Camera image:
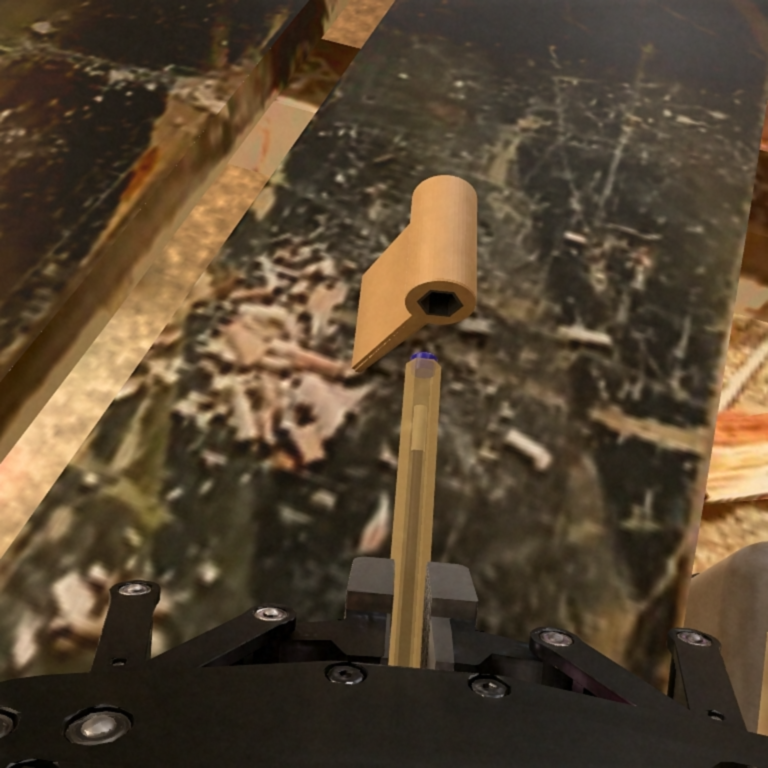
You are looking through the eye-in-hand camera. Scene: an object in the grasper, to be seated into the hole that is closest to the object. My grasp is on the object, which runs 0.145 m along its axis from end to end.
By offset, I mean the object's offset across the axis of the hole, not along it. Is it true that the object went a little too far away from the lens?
No
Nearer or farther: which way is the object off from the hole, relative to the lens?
Nearer
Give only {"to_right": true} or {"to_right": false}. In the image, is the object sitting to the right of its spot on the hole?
{"to_right": false}
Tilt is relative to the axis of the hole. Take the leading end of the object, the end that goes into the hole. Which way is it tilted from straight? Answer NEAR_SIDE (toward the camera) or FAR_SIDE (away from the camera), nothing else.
NEAR_SIDE
